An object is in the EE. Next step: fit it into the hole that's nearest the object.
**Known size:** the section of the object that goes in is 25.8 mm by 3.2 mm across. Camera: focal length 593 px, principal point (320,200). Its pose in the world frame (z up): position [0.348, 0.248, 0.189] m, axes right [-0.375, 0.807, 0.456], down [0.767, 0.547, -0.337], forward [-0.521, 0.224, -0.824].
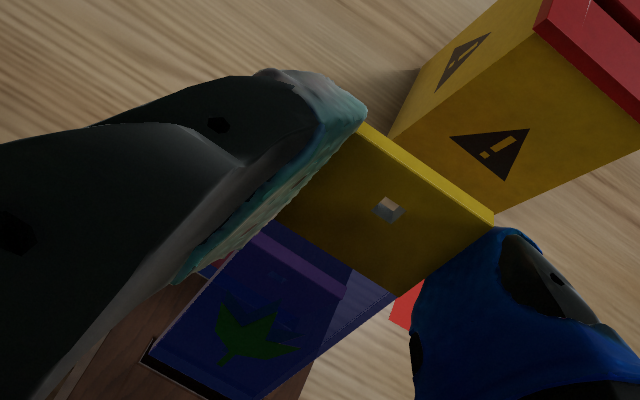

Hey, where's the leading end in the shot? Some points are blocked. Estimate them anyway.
(201,376)
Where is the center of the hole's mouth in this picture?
(202,380)
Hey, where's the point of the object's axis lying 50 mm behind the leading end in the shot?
(325,263)
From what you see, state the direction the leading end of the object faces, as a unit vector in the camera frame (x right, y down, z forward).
[-0.54, 0.57, 0.62]
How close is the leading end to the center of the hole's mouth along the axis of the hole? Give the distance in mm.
1.8 mm
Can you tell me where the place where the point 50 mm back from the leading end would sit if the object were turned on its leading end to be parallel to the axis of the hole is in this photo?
(298,346)
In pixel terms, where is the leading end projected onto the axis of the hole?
(204,379)
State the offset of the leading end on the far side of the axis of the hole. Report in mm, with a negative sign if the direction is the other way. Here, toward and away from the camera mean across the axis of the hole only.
-0.4
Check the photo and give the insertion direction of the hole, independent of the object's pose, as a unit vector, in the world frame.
[0.00, 0.00, -1.00]
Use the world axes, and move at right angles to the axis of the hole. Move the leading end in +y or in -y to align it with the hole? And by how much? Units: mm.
+y, 0.9 mm
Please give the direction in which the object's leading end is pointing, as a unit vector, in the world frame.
[0.31, 0.01, -0.95]
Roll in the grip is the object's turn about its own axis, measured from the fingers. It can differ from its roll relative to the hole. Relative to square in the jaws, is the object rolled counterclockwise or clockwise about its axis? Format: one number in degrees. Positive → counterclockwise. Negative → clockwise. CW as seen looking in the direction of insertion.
0
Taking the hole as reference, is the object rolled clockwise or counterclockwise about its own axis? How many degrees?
Counterclockwise, 1°
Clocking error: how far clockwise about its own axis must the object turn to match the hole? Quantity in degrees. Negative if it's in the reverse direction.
1
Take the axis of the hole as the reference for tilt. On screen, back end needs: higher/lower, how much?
Lower, 14°
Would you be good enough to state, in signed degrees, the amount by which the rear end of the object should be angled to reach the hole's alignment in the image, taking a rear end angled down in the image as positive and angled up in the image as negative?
+14°
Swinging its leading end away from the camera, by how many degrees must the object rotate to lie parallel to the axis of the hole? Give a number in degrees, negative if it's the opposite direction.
12
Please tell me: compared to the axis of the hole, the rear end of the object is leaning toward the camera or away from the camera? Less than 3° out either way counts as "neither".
Away
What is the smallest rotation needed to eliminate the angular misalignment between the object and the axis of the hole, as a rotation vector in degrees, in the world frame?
[-1, 18, 0]
